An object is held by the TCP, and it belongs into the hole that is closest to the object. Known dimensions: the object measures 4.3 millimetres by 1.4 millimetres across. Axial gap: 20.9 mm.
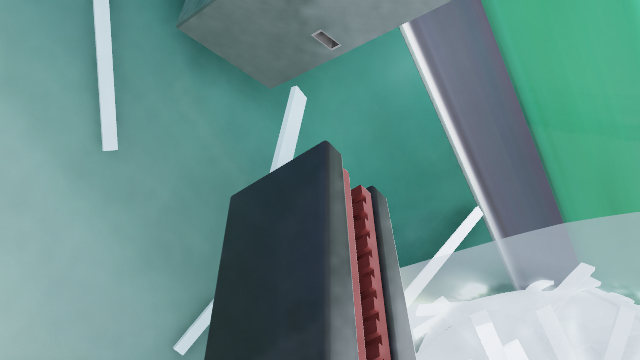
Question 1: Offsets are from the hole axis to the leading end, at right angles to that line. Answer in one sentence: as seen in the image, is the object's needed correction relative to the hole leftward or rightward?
Its needed correction is rightward.
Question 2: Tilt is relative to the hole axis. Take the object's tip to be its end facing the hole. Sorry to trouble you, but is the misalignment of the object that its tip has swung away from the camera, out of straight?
Yes
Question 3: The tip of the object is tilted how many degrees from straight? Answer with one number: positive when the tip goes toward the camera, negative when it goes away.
-11°
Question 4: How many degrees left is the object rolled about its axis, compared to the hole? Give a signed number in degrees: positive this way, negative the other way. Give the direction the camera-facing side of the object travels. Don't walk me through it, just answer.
-15
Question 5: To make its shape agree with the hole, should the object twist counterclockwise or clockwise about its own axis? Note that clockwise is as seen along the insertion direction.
counterclockwise
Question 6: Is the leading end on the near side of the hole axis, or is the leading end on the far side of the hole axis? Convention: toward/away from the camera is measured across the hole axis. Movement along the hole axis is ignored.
near side
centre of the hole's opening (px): [326, 40]
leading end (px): [299, 92]
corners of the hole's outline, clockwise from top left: [313, 35], [321, 31], [339, 44], [330, 48]
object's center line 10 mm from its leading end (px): [291, 126]
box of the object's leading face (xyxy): [291, 85, 306, 99]
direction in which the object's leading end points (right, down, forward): [0.16, -0.79, 0.59]
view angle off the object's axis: 47°
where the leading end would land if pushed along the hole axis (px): [319, 19]
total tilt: 11°
